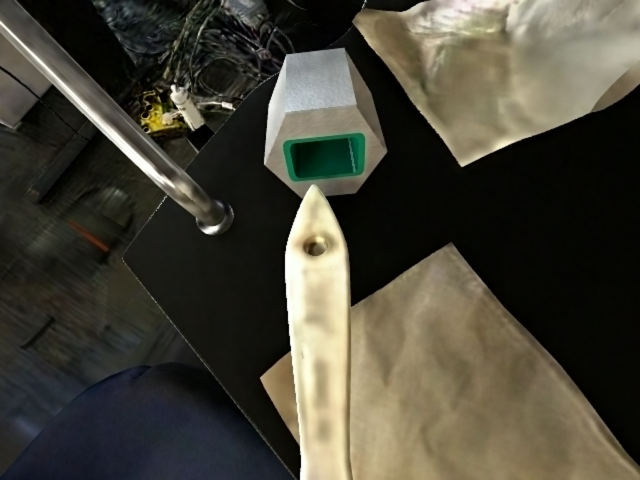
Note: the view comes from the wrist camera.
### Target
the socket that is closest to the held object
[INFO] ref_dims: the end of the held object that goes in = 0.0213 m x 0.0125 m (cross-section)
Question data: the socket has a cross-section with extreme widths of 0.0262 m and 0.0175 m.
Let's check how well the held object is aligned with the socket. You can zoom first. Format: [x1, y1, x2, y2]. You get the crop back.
[130, 60, 480, 410]
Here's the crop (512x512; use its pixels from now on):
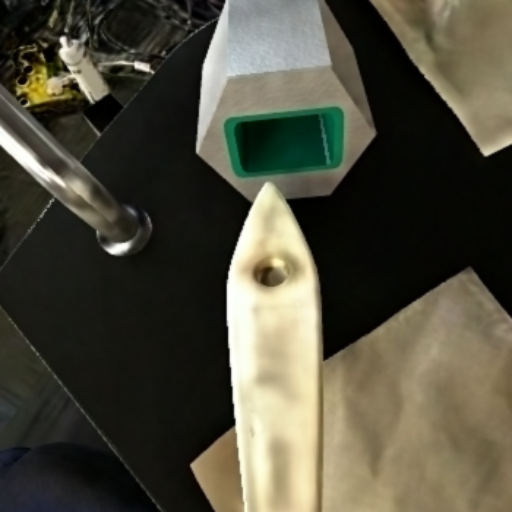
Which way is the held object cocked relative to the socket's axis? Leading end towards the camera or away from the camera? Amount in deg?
Towards, 1°
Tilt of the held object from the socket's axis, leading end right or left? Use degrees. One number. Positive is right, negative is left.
0
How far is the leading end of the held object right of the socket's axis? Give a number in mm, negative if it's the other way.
-5.1
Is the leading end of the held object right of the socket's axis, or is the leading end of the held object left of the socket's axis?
Left
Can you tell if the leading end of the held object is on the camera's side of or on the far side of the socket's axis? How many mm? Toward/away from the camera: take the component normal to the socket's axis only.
Far side, 9.4 mm
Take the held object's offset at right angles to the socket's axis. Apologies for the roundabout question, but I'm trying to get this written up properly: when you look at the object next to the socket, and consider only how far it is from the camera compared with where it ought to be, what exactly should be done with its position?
Move it closer to the camera
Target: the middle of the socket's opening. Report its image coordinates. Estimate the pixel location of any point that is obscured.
(285, 144)
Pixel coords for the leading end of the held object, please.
(270, 195)
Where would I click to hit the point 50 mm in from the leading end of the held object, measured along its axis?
(279, 368)
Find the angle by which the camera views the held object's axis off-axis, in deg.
47°
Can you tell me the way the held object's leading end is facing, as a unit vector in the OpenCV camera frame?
[-0.05, -0.82, 0.57]
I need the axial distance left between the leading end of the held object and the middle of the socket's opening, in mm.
9.3 mm
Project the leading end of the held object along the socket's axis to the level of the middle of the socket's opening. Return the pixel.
(269, 172)
